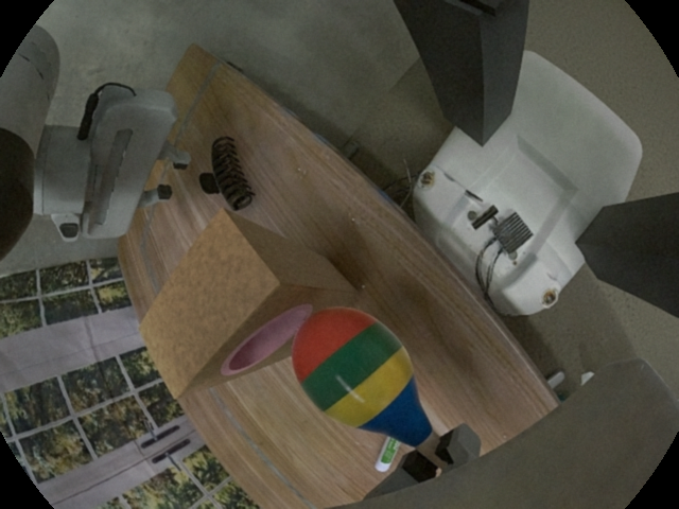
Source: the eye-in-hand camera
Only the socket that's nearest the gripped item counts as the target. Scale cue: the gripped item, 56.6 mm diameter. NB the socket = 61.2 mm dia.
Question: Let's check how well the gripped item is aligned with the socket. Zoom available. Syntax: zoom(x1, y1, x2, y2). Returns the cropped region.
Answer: zoom(160, 179, 490, 509)
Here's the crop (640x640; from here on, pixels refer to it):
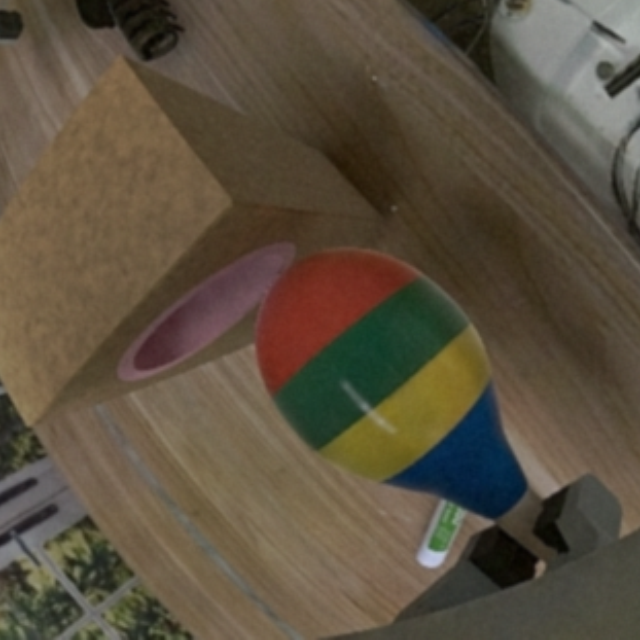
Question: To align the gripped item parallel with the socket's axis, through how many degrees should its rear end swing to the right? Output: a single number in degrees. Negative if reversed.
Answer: 0
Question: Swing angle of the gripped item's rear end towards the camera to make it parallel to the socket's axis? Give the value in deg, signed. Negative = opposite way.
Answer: -4
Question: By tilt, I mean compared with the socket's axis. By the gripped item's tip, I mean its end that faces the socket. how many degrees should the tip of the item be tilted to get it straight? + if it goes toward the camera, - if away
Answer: +4°
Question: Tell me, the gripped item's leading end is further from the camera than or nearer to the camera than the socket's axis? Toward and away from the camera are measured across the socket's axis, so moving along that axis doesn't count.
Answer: Nearer
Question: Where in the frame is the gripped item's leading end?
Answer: (288, 270)
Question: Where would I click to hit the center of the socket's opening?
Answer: (210, 315)
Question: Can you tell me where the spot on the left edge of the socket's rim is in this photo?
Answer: (140, 370)
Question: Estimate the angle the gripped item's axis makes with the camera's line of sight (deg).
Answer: 74°
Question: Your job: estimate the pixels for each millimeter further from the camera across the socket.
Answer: 0.7
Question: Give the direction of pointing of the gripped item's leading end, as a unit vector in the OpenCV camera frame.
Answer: [-0.66, -0.65, 0.37]
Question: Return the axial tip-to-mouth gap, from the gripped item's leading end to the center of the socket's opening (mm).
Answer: 8.6 mm
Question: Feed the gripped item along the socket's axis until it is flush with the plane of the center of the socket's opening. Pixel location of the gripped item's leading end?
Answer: (269, 249)
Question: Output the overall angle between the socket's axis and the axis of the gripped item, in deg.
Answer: 4°
